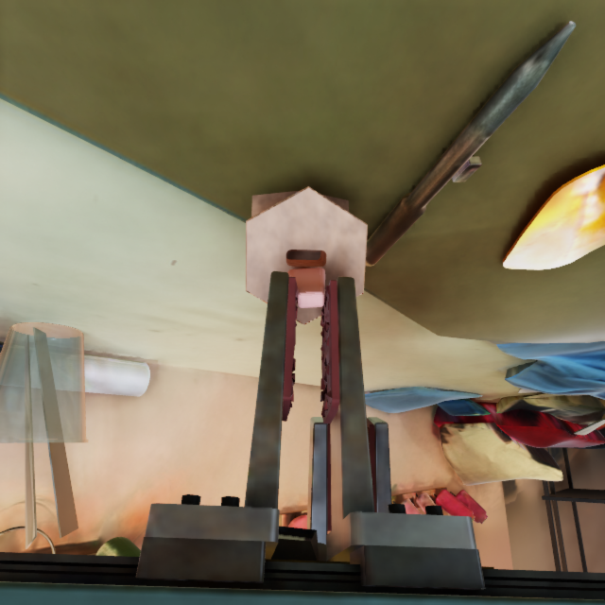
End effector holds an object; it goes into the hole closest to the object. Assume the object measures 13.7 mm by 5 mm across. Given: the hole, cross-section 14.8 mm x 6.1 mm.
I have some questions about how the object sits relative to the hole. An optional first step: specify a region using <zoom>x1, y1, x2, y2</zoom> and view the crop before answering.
<zoom>270, 200, 370, 300</zoom>
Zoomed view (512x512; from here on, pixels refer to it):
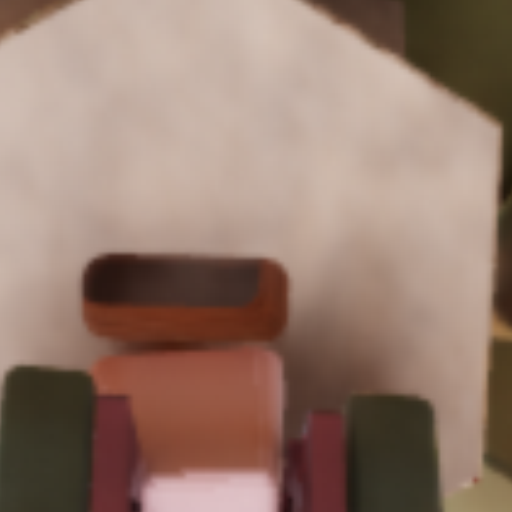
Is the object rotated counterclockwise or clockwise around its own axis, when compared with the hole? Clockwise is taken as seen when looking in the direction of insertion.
counterclockwise
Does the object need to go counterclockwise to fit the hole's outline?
No
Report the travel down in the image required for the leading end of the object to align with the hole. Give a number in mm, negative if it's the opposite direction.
-6
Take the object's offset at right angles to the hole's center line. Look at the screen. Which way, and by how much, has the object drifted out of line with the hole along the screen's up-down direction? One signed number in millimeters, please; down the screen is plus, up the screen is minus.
+6 mm
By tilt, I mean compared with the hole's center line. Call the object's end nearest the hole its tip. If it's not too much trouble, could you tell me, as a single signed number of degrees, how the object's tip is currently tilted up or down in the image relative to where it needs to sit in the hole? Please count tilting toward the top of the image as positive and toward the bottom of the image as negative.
+4°
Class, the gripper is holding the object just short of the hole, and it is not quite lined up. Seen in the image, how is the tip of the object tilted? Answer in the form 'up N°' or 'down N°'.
up 4°
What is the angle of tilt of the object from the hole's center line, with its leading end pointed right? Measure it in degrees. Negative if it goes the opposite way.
1
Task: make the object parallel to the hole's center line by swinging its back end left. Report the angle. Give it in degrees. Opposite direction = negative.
-1
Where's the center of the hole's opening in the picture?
(185, 298)
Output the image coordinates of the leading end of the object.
(185, 381)
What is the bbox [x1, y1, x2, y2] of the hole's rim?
[81, 253, 289, 342]
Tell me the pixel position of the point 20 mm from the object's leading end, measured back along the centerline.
(198, 454)
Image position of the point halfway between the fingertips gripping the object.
(204, 476)
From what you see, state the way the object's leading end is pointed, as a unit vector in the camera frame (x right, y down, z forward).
[-0.03, -0.29, 0.96]
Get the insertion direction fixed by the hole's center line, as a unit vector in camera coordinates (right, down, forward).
[-0.06, -0.21, 0.98]
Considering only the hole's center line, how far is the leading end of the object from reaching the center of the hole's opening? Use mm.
Hard to tell from nearly end-on: probably 0 to 5 mm. A look from the side would help.
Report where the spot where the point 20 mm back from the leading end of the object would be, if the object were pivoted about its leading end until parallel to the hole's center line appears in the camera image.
(206, 430)
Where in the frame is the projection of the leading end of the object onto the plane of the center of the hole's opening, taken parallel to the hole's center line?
(183, 377)
